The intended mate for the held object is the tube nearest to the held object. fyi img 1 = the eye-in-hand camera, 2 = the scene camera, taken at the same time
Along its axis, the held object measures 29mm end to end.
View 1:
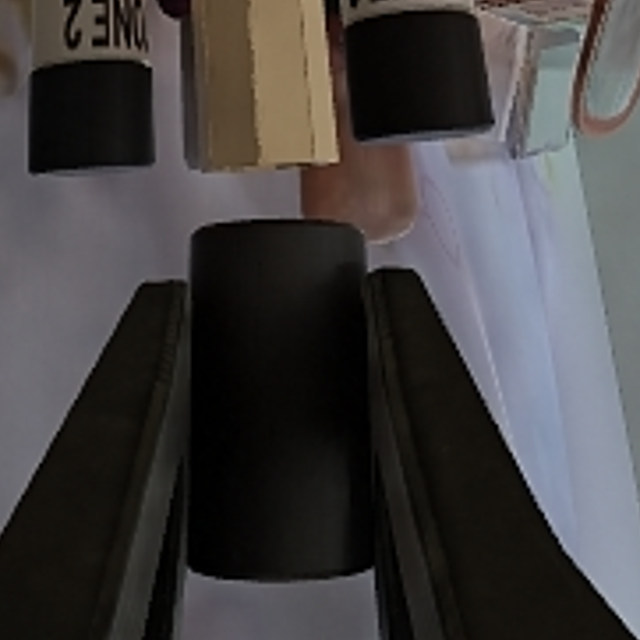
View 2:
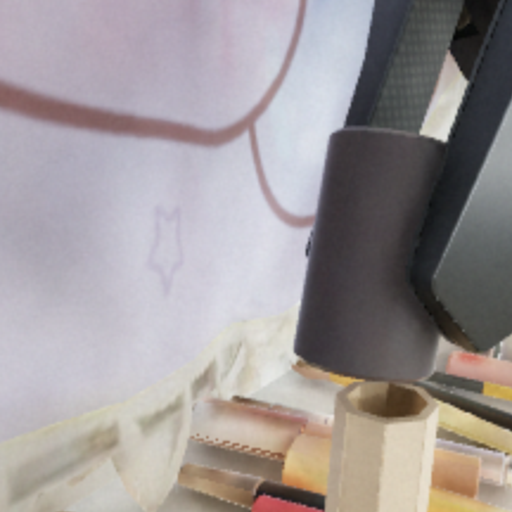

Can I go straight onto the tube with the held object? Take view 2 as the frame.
Not yet. Swing the held object's back end 3° left and 8° to the near side, pivoting on its leading end. Move the held object 3.8 mm right and 3.4 mm to the far side. Then push it straight on.

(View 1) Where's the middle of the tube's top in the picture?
(270, 167)

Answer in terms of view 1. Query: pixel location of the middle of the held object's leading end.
(277, 229)

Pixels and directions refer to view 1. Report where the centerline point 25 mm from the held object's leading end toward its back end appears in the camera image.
(281, 512)

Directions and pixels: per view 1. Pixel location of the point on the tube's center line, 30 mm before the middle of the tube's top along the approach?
(295, 505)

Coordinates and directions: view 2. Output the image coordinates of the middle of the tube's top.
(387, 399)

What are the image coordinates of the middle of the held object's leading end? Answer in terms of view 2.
(363, 362)

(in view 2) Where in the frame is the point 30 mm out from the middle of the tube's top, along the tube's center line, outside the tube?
(411, 182)

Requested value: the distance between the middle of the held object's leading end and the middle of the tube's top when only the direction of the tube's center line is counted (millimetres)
6.1 mm

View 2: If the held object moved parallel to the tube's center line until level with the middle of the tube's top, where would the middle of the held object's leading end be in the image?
(358, 407)

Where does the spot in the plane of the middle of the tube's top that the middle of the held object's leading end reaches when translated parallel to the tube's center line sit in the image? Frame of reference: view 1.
(273, 169)

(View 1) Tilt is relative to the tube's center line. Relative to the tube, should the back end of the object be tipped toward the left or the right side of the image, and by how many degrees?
Toward the right side, 4 degrees

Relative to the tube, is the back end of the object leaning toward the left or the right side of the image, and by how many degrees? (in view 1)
Toward the left side, 4 degrees
